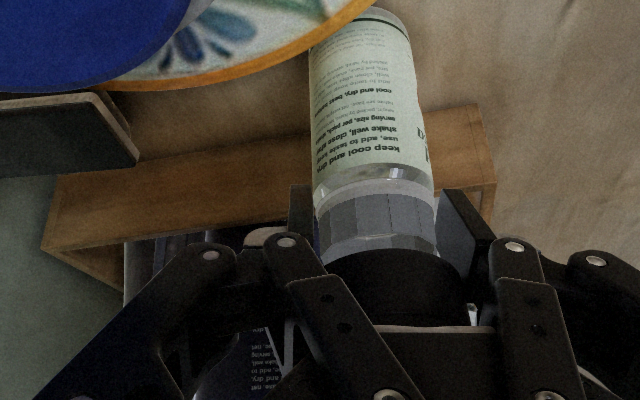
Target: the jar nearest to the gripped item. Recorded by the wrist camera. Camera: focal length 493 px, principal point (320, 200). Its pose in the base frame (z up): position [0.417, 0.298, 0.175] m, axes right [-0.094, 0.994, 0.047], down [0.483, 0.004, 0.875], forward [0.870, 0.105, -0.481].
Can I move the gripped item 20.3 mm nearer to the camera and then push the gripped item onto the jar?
Not yet. That move goes the wrong way. Tilt the gripped item's tail end 11.8° further from the camera, pivoting on its leading end. Shift the gripped item 20.3 mm further from the camera. Then push it straight on.
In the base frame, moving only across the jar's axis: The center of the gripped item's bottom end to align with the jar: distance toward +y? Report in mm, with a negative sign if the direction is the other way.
5.6
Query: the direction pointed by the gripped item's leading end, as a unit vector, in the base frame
[0.20, 0.05, -0.98]
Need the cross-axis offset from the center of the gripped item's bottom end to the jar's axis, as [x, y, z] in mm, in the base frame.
[19.6, 5.6, 0.0]
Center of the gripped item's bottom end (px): (381, 293)
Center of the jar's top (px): (379, 256)
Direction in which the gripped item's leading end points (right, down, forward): [-0.02, -0.76, 0.65]
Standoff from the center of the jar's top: 20.2 mm
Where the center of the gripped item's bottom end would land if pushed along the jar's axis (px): (374, 233)
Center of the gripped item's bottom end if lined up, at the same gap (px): (385, 310)
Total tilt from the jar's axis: 11.8°
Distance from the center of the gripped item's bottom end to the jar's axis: 20.4 mm
